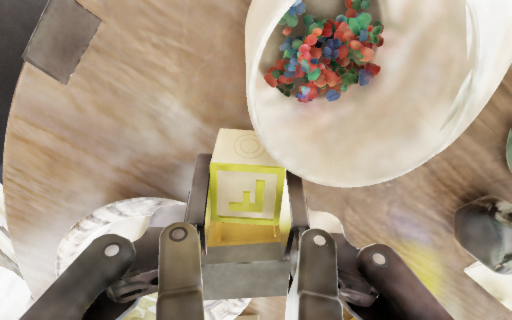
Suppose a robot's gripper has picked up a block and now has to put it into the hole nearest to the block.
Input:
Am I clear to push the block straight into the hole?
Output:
Not yet. Swing the block's rear end 8.3° left, pivoting on its leading end. Turn it 2.1° counterclockwise, as seen from its rear end. Move the block 1.7 mm left and 11.2 mm away from the camera. Then guide it straight in.
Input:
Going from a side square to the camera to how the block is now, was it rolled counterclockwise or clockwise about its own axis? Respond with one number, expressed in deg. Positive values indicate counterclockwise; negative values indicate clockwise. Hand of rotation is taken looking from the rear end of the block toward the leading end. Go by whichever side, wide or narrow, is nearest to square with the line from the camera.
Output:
-0.1
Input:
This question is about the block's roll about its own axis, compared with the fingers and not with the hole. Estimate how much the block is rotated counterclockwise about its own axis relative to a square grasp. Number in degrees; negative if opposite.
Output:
-3.5
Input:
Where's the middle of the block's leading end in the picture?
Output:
[246, 200]
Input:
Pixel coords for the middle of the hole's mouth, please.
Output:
[245, 216]
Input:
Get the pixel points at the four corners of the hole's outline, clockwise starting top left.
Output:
[219, 199], [271, 195], [275, 237], [213, 241]
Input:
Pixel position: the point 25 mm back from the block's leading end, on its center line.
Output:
[250, 154]
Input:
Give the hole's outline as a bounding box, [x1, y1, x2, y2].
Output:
[213, 195, 275, 241]
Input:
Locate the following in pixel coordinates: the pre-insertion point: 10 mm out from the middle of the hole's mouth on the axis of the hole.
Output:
[243, 201]
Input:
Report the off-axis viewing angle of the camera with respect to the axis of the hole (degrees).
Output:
48.6°
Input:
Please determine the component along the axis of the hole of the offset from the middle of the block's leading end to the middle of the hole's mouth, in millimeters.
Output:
19.3 mm
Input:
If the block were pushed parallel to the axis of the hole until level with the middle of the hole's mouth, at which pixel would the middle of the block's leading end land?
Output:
[250, 231]
